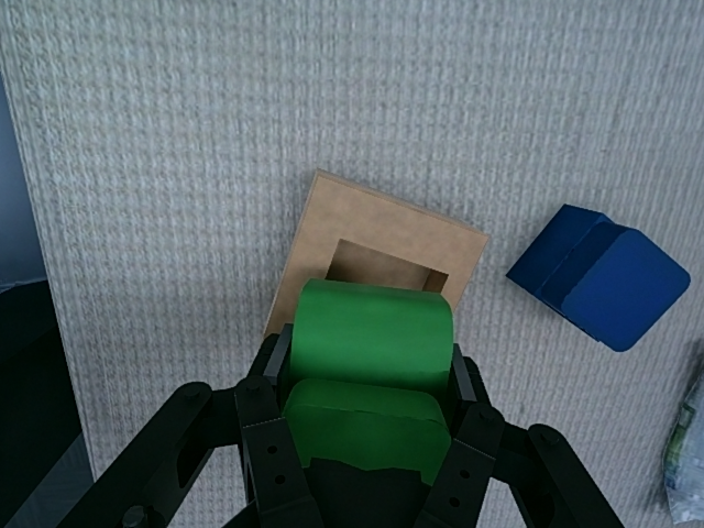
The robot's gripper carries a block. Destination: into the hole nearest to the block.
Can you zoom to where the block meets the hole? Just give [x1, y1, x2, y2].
[210, 180, 520, 490]
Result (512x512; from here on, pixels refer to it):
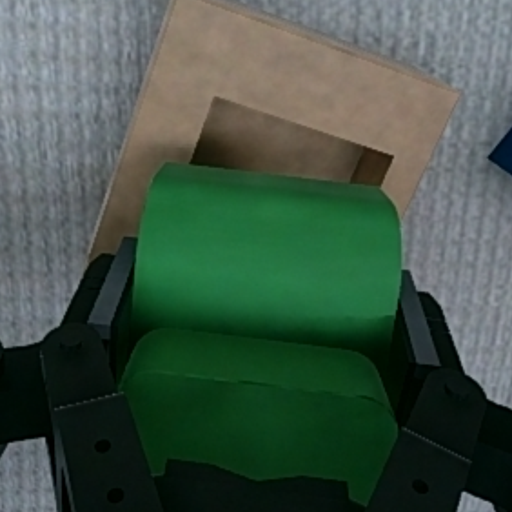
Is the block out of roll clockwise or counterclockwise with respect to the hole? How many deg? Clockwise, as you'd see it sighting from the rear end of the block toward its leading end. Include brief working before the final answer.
Across its leading end, its midline runs from [154, 264] to [364, 290]
Matched to the hole, that would run from [160, 241] to [358, 313]
So it's rolled about 13° counterclockwise
Answer: counterclockwise, 13 deg
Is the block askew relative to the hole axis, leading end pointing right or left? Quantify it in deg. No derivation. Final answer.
right, 4 deg
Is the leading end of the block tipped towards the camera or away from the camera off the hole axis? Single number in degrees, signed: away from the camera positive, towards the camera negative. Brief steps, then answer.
Leading end at [259, 277]
50 mm back along its center line: [260, 359]
If it were straight, that would be at [288, 393]
The difference has a component of 37.0 px towards the camera
At about 3.79 px/mm, that's 37.0 / 3.79 = 9.8 mm
Its rear end leans asin(9.8 / 50) = 11° that way, so its leading end points away from the camera
Answer: 11
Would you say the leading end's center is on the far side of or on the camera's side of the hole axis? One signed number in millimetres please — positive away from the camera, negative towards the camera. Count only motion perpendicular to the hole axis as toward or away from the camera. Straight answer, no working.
1.5
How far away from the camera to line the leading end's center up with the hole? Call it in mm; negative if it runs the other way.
-1.5
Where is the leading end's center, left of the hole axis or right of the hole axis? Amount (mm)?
left, 9.7 mm
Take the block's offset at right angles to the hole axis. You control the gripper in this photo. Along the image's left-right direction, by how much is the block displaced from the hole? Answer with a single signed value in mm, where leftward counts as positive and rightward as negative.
+9.7 mm
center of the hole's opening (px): [271, 213]
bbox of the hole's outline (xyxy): [151, 95, 394, 316]
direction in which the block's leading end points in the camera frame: [0.04, -0.14, 0.99]
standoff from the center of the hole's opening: 36.0 mm
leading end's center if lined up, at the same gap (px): [289, 263]
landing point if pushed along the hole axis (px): [246, 224]
